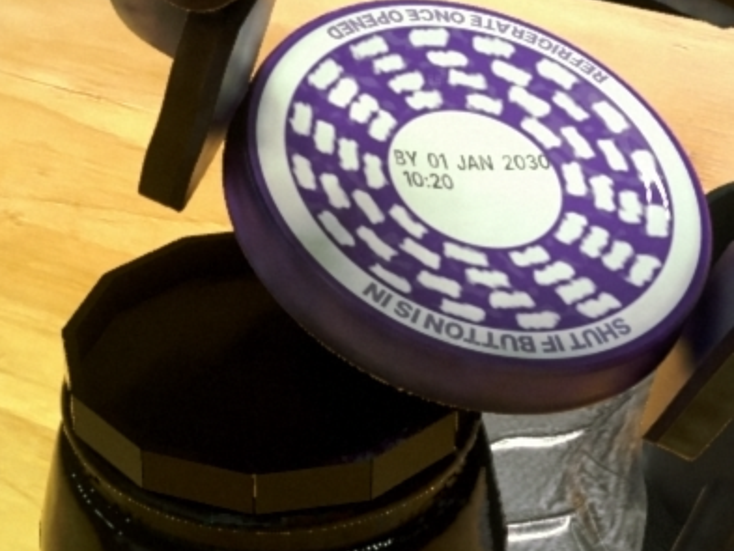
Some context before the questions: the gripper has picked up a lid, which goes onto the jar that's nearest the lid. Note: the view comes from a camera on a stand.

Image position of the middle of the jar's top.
[269, 338]
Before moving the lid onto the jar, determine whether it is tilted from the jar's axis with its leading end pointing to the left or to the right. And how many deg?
15.8° left
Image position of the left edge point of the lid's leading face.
[220, 160]
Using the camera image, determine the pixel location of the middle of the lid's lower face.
[458, 209]
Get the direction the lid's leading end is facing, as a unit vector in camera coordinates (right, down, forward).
[-0.19, 0.66, 0.73]
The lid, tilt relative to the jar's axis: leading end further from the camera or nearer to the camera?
further
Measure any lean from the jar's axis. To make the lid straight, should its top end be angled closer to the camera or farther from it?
It should be angled farther from the camera.
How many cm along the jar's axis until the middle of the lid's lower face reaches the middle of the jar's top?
2.1 cm
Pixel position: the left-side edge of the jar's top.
[61, 331]
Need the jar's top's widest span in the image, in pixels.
415
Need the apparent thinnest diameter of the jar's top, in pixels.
245
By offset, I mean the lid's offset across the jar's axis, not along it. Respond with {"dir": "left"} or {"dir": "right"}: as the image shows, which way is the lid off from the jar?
{"dir": "right"}
